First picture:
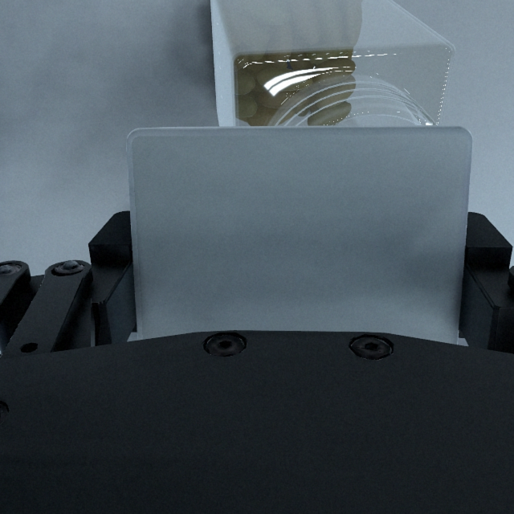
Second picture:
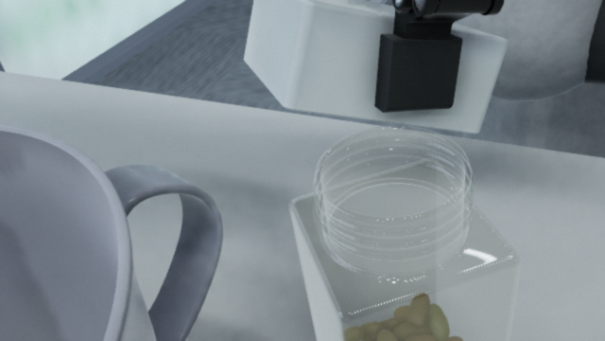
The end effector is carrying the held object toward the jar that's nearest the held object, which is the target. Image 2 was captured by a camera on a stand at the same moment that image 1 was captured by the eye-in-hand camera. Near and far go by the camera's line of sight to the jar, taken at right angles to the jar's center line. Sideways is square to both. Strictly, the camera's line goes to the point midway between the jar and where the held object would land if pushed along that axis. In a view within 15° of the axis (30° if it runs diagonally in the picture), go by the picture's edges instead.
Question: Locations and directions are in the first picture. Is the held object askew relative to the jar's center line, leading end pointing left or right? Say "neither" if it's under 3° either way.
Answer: neither
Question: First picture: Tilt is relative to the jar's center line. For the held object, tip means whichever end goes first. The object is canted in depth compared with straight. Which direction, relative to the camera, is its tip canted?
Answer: Away from the camera
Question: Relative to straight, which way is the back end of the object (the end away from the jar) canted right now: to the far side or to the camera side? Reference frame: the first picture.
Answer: Camera side
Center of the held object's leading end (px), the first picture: (295, 261)
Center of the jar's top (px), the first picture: (362, 199)
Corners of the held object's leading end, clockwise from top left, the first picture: (159, 126), (438, 124), (422, 386), (171, 379)
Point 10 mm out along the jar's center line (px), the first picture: (374, 222)
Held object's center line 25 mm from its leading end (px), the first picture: (294, 294)
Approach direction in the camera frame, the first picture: [-0.12, -0.59, 0.80]
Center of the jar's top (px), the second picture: (390, 167)
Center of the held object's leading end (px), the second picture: (351, 93)
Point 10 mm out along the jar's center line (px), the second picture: (389, 139)
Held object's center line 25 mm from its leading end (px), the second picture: (371, 9)
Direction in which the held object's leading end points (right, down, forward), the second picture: [-0.20, 0.92, 0.34]
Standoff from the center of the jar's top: 17 mm
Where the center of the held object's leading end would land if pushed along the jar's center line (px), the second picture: (355, 138)
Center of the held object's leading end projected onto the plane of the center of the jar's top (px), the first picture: (283, 219)
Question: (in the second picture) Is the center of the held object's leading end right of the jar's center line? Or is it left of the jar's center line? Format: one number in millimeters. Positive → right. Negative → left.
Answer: -10
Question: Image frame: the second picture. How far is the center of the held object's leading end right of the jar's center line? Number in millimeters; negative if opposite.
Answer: -10
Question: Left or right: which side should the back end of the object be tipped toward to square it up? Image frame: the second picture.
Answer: Left
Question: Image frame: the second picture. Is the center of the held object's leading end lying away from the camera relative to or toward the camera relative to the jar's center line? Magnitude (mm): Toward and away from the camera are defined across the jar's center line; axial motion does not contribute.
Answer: Away, 17 mm
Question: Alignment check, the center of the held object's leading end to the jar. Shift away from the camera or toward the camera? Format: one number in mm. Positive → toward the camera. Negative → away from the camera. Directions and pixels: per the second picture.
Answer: 17
